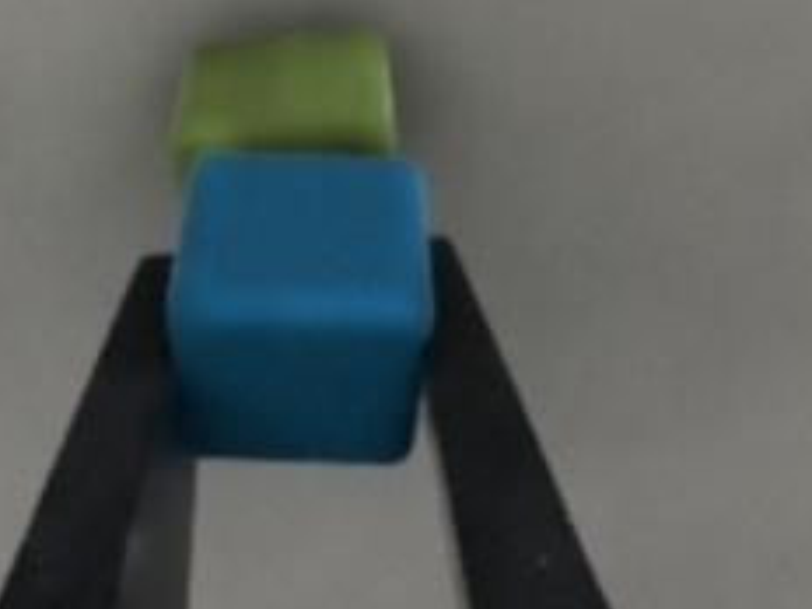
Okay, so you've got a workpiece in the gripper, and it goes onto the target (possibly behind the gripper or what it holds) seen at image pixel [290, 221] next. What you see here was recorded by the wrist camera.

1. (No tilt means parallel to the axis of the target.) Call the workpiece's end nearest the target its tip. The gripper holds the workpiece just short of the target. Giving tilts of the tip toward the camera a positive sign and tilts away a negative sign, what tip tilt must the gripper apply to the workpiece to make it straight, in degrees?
-4°
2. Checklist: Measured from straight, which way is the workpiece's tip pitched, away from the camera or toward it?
The tip is pitched 4° toward the camera.
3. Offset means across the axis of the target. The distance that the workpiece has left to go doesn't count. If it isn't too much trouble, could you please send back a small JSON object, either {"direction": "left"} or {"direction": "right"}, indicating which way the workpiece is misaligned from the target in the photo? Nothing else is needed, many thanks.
{"direction": "right"}
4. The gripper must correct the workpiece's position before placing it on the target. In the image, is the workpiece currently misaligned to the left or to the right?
To the right
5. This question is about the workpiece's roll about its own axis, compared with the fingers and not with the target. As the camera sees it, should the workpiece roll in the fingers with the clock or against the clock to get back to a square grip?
against the clock
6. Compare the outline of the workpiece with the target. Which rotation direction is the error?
Clockwise
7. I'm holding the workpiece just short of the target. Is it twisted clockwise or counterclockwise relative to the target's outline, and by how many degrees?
Clockwise, 8 degrees.
